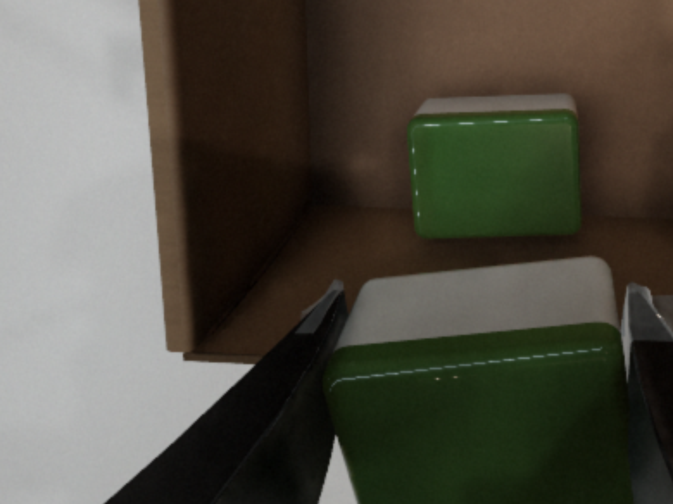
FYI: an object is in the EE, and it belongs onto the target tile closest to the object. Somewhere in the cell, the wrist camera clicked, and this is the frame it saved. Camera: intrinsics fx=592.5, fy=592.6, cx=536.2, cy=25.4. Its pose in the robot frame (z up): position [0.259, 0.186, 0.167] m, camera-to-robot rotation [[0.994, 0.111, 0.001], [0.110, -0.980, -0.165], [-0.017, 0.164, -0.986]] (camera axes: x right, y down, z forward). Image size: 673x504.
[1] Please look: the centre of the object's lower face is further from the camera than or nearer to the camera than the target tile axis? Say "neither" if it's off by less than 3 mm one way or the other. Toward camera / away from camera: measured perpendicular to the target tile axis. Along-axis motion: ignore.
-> further
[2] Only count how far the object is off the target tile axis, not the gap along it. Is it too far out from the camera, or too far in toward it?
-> Too far out from the camera, 9.3 mm.
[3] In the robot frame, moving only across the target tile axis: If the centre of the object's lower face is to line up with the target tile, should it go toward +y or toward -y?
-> +y
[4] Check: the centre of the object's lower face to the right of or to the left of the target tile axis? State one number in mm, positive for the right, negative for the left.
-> +5.8
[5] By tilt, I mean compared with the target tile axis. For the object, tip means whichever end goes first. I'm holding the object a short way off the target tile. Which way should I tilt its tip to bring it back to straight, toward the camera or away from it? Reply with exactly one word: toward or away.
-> away
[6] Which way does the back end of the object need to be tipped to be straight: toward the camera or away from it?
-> The back end needs to be tipped toward the camera.
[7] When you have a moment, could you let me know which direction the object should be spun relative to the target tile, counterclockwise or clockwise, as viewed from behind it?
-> Clockwise
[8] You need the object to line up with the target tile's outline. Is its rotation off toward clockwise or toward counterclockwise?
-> It's off toward counterclockwise.
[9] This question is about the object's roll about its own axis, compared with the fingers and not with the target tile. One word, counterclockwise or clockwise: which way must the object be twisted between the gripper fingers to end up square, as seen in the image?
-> clockwise
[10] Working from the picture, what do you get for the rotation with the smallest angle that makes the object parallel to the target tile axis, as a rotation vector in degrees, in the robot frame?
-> [-7, -1, 0]
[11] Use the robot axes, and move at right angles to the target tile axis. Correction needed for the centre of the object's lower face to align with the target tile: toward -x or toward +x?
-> -x
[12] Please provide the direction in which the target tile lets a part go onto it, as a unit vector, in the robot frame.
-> [0.00, 0.00, -1.00]
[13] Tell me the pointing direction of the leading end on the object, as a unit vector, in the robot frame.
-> [-0.01, 0.11, -0.99]
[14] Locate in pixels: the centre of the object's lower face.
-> (496, 337)
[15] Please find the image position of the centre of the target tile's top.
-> (494, 180)
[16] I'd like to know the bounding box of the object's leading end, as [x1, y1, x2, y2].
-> [361, 248, 623, 416]
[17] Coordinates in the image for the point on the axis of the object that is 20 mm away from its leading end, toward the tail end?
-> (485, 441)
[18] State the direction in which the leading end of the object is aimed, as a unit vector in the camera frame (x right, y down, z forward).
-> [0.02, -0.28, 0.96]
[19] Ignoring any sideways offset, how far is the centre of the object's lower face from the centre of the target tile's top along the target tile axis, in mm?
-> 45.2 mm
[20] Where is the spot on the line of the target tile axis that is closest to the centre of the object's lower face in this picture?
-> (472, 286)
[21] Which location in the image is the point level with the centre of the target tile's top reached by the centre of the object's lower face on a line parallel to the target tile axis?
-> (511, 217)
